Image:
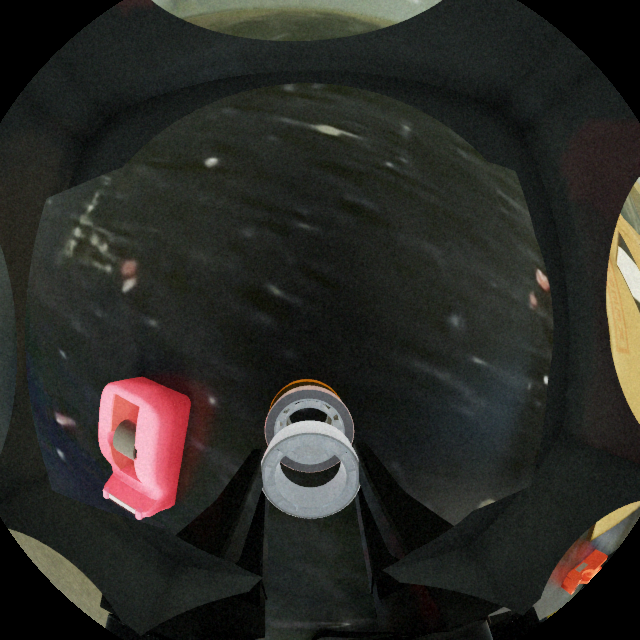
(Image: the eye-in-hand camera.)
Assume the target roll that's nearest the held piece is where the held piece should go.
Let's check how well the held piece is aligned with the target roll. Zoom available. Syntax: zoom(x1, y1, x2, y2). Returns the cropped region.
zoom(220, 330, 400, 510)
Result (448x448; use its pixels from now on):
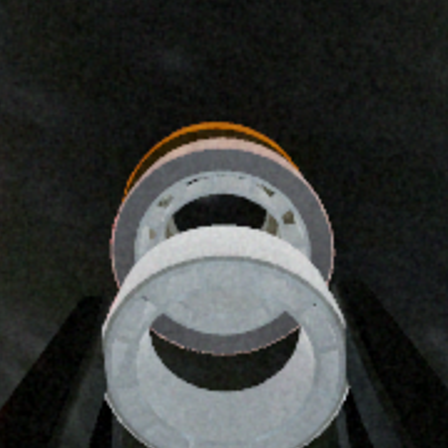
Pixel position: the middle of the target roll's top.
(222, 255)
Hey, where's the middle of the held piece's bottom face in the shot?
(224, 327)
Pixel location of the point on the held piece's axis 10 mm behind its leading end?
(225, 351)
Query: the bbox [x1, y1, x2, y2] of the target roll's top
[111, 146, 334, 354]
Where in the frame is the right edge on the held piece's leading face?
(334, 325)
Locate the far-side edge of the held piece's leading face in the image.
(224, 418)
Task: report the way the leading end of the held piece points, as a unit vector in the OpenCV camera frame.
[-0.04, 0.16, 0.99]
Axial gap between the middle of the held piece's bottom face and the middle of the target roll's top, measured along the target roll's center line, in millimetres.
20.4 mm
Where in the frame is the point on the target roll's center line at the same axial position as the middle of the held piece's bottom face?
(222, 288)
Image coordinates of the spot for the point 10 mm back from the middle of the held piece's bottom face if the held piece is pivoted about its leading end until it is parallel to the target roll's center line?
(224, 351)
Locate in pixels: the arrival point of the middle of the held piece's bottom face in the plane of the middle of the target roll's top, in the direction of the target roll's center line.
(224, 289)
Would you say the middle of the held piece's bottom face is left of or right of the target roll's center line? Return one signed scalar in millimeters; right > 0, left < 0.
0.4
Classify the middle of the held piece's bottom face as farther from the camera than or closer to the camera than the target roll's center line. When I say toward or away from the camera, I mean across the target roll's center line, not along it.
farther
